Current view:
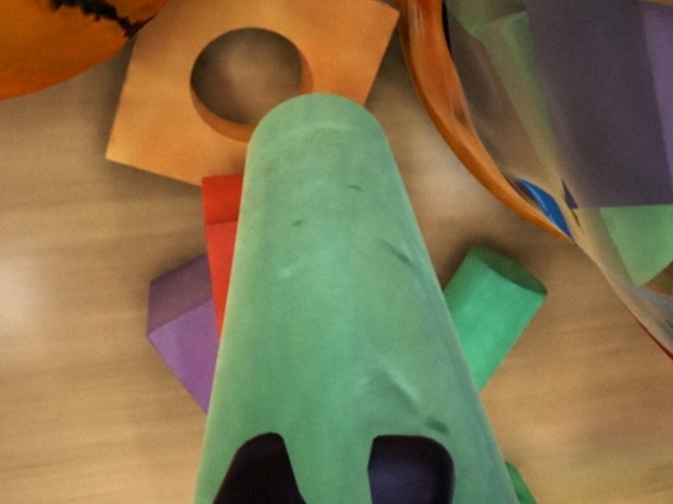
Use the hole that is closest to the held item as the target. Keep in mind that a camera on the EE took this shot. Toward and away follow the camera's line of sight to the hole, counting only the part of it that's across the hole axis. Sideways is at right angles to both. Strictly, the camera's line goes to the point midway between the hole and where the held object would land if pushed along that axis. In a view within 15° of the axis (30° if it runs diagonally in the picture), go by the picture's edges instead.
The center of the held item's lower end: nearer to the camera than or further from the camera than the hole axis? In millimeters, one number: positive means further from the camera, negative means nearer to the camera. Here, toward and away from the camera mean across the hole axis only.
9.0
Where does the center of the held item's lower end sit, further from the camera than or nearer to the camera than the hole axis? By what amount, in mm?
further, 9.0 mm
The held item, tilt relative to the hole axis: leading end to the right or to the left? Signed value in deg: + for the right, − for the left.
8
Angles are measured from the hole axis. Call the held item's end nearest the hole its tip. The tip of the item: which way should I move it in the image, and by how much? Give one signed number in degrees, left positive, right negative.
8°
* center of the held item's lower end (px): x=318, y=162
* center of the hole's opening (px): x=252, y=88
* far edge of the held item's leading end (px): x=344, y=221
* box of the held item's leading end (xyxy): [246, 91, 389, 226]
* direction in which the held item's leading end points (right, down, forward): [-0.07, -0.49, 0.87]
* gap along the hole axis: 56.3 mm
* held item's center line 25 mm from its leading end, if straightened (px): x=338, y=200
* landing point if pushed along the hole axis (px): x=287, y=102
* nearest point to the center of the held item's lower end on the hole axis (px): x=275, y=145
